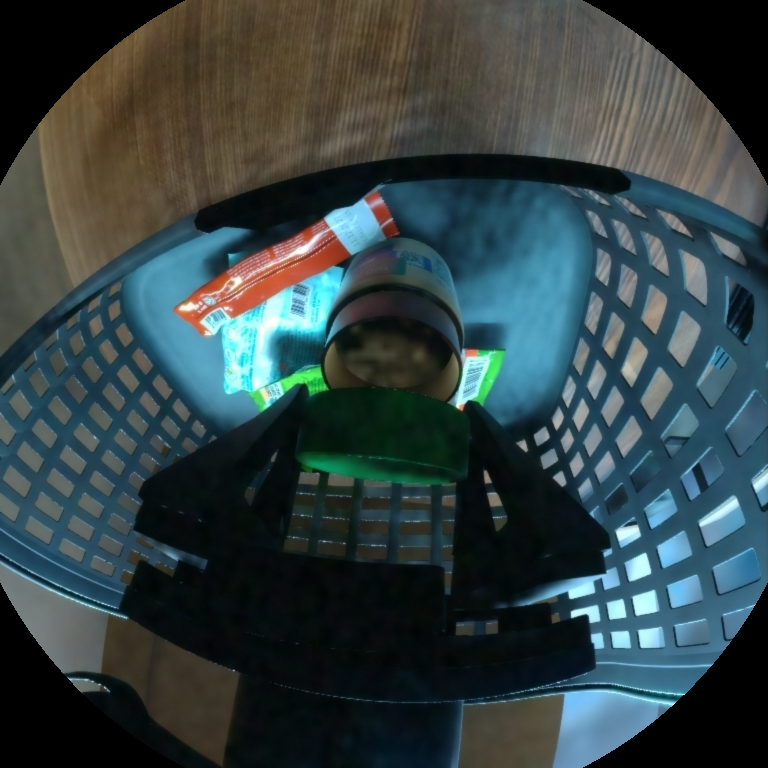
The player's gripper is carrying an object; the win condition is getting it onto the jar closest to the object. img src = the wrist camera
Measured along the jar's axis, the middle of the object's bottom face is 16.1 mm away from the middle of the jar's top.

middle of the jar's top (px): (390, 376)
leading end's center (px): (386, 421)
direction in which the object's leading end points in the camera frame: [0.12, -0.90, 0.41]
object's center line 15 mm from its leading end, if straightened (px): (383, 453)
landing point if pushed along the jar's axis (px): (389, 391)
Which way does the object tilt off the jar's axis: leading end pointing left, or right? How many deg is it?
1° right
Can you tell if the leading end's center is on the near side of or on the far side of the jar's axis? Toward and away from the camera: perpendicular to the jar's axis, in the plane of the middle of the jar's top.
far side
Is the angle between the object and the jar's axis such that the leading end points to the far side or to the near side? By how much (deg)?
20° to the near side
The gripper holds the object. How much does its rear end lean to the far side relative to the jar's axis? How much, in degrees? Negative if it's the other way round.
+20
